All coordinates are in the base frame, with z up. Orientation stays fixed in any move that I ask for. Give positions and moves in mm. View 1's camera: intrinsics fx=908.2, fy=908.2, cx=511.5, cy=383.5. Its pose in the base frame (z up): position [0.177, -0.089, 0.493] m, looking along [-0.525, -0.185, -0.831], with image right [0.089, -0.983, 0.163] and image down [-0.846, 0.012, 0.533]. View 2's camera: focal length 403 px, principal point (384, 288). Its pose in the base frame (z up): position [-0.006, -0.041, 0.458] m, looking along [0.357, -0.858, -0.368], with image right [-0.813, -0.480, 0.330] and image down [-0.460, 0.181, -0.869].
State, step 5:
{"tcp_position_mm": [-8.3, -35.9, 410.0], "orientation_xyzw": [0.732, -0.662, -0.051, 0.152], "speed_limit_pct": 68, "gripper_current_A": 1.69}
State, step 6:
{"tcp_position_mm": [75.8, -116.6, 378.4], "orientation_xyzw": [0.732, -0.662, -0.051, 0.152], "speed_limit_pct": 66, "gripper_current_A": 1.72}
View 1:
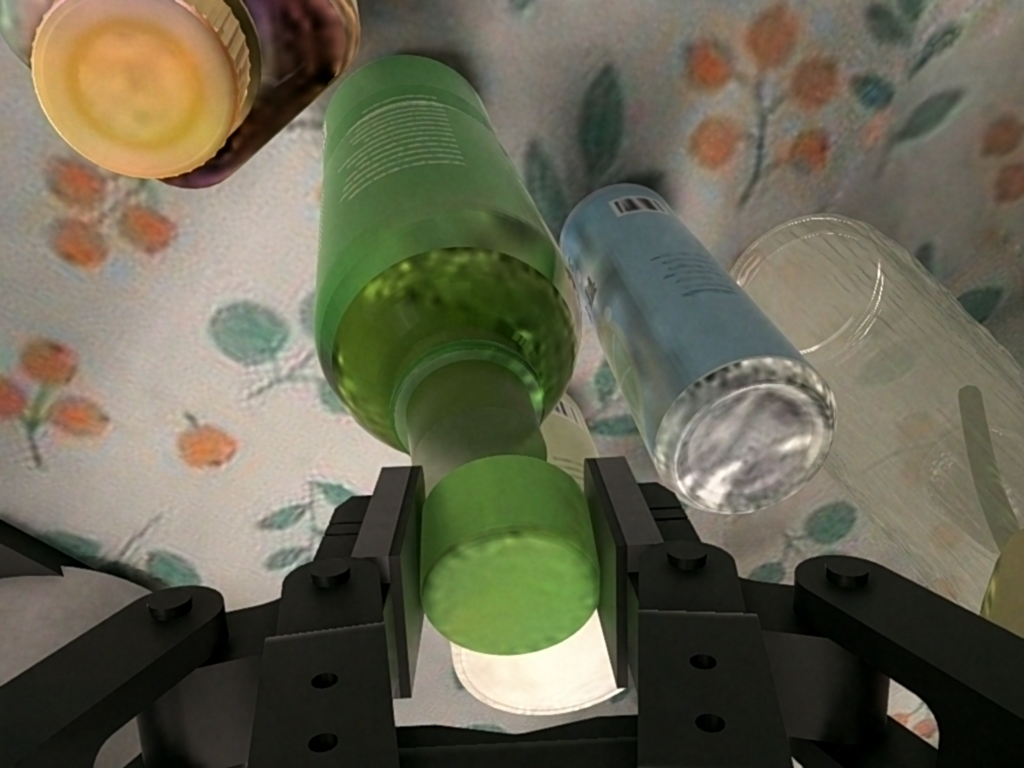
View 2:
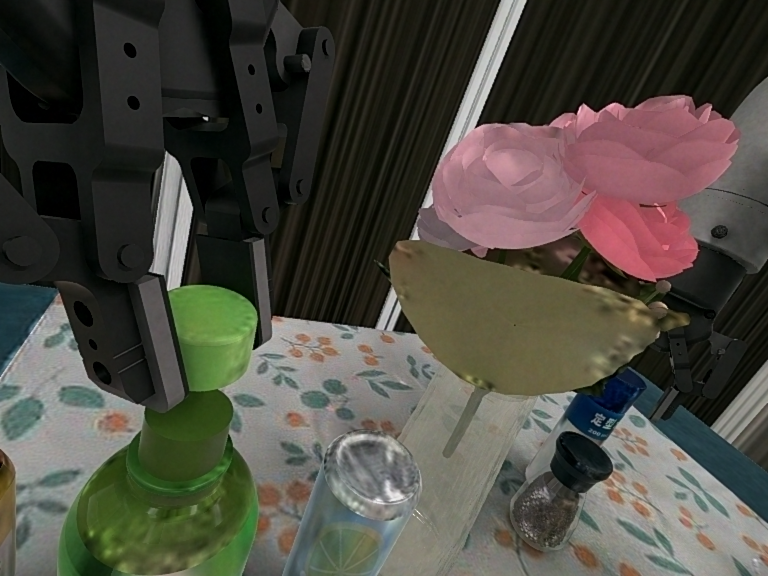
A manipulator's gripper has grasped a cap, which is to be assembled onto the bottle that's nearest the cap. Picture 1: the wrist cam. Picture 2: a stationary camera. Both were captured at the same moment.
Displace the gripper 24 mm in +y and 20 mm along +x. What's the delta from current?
[20.0, 24.0, 0.0]
